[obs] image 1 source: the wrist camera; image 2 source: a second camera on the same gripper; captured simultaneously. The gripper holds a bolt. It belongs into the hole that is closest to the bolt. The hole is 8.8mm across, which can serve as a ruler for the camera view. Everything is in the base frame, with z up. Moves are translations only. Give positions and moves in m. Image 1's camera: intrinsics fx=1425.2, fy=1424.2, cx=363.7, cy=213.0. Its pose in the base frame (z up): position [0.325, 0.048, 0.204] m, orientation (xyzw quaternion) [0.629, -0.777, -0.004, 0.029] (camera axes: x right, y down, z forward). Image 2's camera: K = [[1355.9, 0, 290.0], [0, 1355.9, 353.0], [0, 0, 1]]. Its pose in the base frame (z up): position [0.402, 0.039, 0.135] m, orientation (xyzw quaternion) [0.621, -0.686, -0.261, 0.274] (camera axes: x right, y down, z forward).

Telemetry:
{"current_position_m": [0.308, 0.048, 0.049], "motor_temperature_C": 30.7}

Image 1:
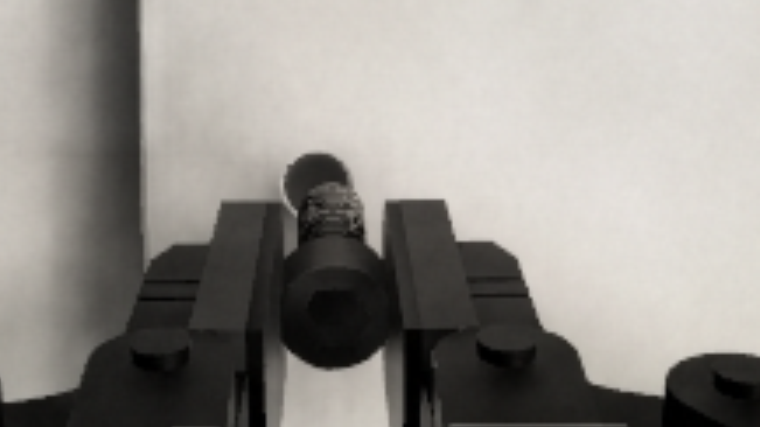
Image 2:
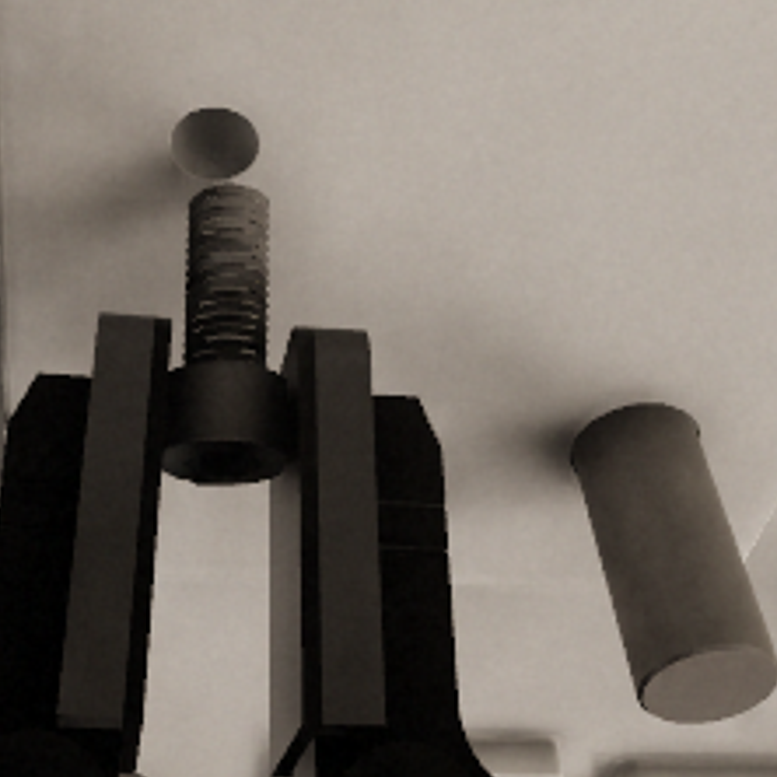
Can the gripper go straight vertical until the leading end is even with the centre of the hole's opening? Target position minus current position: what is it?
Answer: [0.000, 0.000, -0.006]
